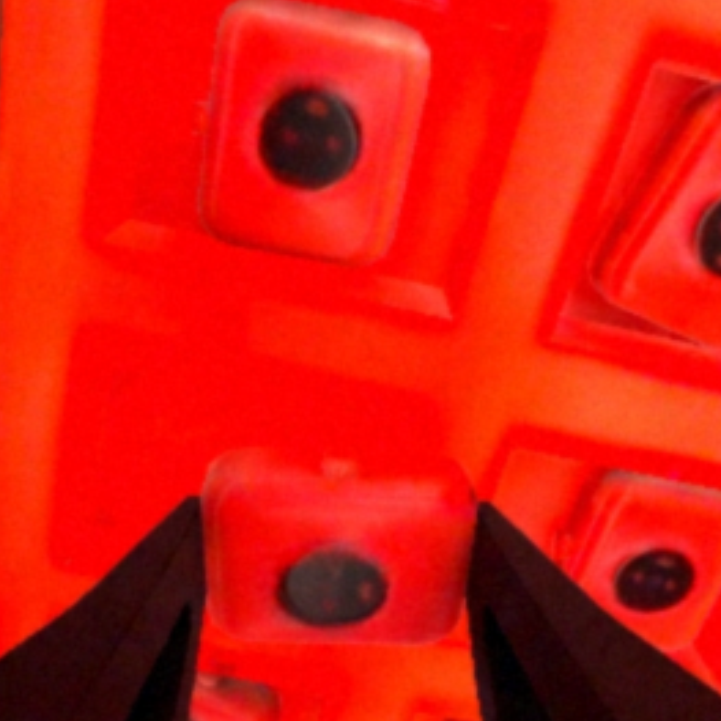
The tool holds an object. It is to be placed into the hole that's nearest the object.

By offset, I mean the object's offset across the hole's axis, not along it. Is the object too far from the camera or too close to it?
Too close to the camera, by 11.3 mm.
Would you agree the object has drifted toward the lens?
Yes
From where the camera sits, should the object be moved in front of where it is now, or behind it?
behind
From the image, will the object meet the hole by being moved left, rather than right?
Yes
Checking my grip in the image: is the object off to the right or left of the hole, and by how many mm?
Right, 18.3 mm
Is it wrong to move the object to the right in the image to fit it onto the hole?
Yes
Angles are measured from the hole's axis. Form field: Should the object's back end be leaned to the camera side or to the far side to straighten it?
The back end should be leaned 4° to the camera side.
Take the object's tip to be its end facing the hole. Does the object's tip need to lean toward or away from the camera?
It needs to lean away from the camera.
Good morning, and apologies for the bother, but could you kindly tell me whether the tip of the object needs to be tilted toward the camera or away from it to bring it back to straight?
Away
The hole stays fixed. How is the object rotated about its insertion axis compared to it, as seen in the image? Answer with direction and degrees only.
counterclockwise 11 degrees
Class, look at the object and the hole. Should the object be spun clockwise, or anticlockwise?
clockwise
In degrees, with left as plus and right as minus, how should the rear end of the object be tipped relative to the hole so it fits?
+2°
